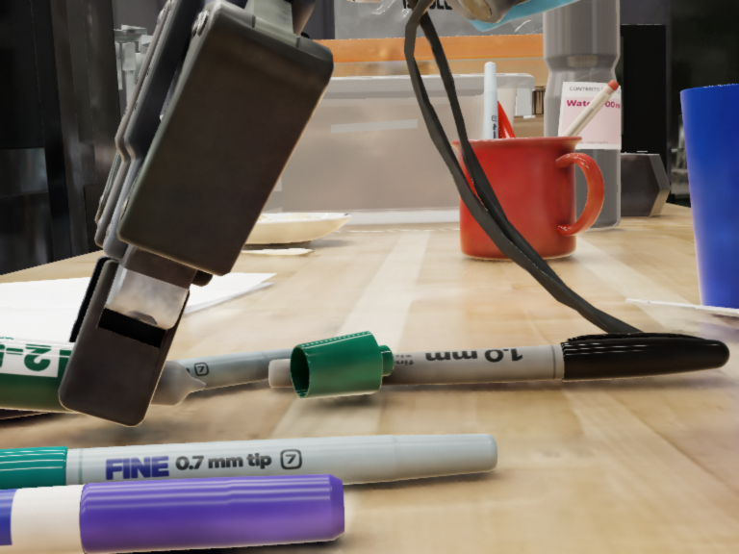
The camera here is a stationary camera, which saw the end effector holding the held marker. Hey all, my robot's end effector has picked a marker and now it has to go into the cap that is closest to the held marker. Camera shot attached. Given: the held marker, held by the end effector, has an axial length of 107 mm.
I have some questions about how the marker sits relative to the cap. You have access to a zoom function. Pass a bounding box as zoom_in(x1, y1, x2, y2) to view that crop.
zoom_in(110, 260, 330, 480)
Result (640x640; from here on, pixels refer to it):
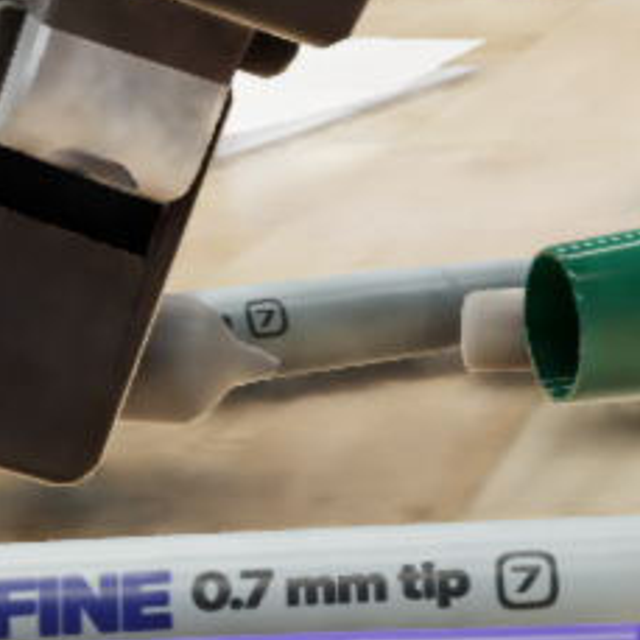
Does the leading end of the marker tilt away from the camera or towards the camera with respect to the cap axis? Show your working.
If it were straight, the marker would be seen about 74° from end-on
It's seen about 80° from end-on
Its rear end leans 80 - 74 = 6° away from the camera, so its leading end points towards the camera
=> Towards
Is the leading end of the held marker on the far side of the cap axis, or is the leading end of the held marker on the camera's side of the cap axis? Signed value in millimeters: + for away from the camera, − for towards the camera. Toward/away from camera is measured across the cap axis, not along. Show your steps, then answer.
Leading end at (278, 366), cap at (552, 325)
Gap along the axis ≈ 29.1 mm
Pushed straight in, it lands at (571, 333)
Its miss has a component of 18.0 px towards the camera
Scale that way ≈ 3.83 px/mm
Offset = 18.0 / 3.83 = 4.7 mm
=> -4.7
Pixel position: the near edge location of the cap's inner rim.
(579, 322)
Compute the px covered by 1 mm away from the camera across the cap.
3.8
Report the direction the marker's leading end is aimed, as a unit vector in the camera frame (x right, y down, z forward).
[0.94, 0.12, 0.31]
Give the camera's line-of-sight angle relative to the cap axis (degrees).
69
